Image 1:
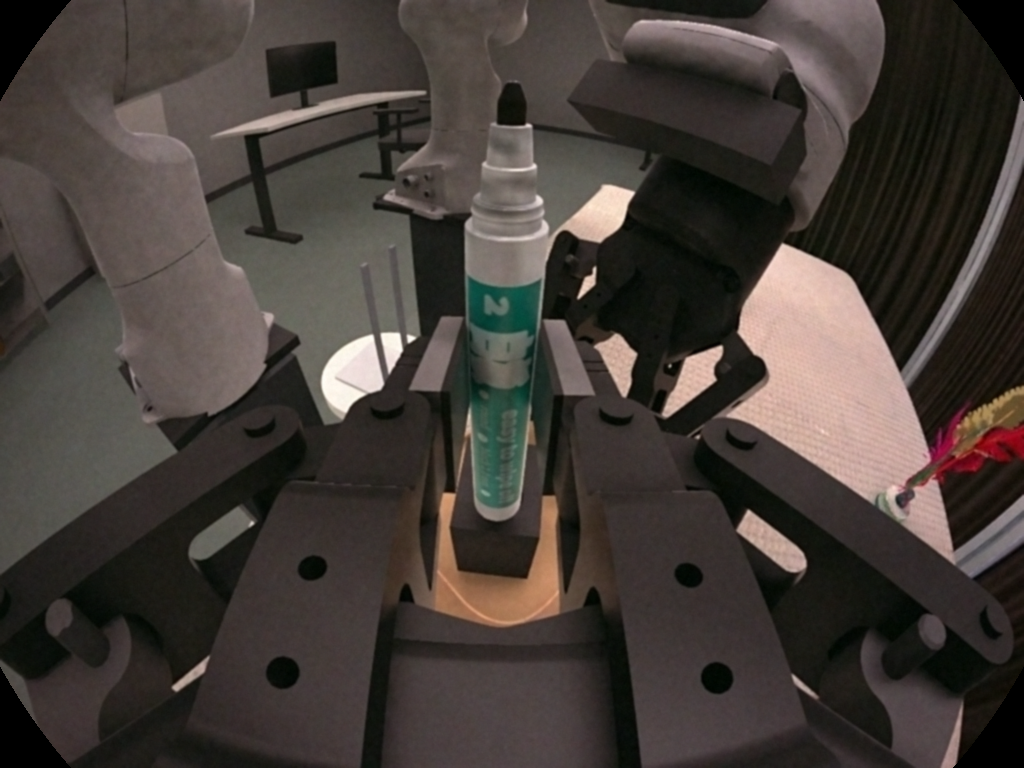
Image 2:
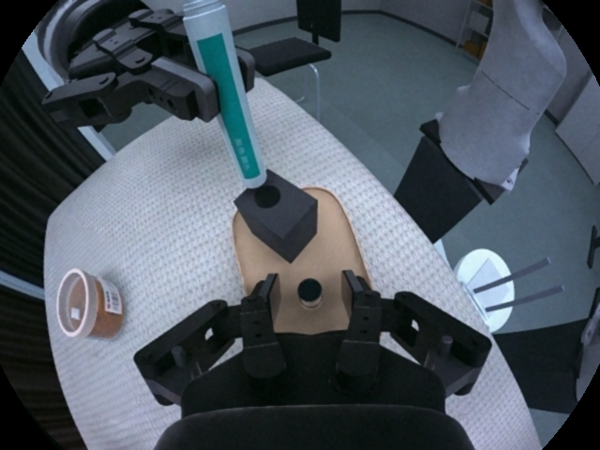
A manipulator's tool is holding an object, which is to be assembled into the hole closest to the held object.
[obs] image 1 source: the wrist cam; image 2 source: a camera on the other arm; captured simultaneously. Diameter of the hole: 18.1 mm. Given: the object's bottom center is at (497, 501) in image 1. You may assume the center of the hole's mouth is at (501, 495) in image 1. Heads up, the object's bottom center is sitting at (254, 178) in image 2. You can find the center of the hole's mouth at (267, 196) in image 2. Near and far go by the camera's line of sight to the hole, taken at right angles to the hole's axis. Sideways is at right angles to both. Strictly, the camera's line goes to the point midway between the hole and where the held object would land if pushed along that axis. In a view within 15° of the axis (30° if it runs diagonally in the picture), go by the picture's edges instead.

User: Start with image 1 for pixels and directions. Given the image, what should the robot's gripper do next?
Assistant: Move the object 1 mm right and 9 mm away from the camera. Then slide it straight in.
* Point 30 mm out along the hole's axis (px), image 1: (503, 453)
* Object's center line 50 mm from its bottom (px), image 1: (500, 410)
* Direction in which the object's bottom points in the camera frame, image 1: [-0.04, 0.71, 0.70]
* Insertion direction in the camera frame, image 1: [-0.06, 0.70, 0.71]
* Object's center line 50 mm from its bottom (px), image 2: (233, 115)
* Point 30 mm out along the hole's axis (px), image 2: (257, 167)
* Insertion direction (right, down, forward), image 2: [0.06, 0.43, 0.90]
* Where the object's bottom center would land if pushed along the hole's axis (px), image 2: (258, 189)
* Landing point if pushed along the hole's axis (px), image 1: (496, 515)
